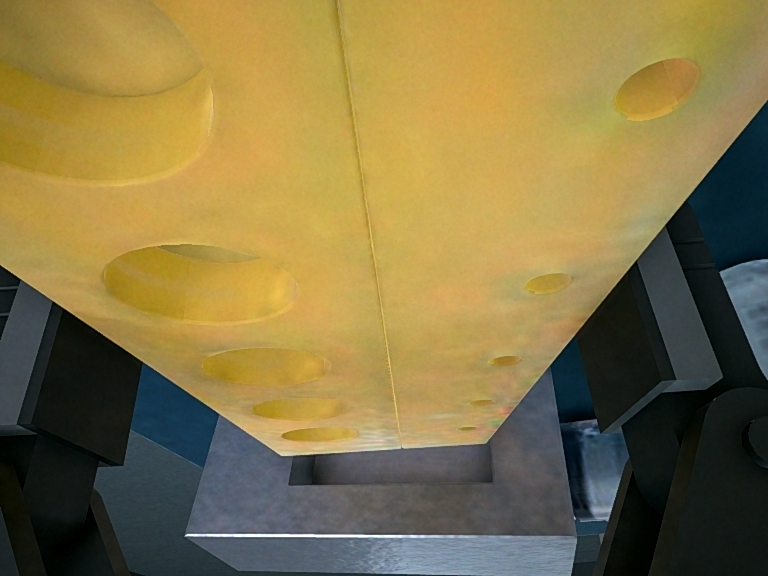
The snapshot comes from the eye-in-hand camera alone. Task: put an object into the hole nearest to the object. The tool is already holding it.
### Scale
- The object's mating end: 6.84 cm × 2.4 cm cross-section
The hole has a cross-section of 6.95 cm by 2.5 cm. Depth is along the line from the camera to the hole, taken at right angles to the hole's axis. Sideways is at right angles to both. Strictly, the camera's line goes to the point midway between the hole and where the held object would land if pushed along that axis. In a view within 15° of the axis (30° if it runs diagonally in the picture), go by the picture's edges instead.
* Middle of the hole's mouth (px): (388, 448)
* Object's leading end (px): (381, 414)
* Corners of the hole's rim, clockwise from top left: (300, 418), (488, 411), (493, 482), (287, 485)
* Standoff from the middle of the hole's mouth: 9.7 mm
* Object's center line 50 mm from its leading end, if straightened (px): (342, 327)
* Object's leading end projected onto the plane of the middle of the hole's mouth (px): (387, 427)

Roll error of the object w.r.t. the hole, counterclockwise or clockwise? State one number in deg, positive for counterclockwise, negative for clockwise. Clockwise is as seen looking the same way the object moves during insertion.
5

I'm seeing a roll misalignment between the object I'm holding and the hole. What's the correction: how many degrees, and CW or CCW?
5° CW

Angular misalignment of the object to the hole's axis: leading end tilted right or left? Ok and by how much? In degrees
Left, 2 deg

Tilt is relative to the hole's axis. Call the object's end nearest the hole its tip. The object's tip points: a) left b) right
a

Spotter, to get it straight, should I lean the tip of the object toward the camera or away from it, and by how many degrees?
Toward the camera, 19°

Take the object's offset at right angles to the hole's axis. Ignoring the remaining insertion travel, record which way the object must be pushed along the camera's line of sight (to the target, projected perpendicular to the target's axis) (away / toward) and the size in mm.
Toward, 7.6 mm
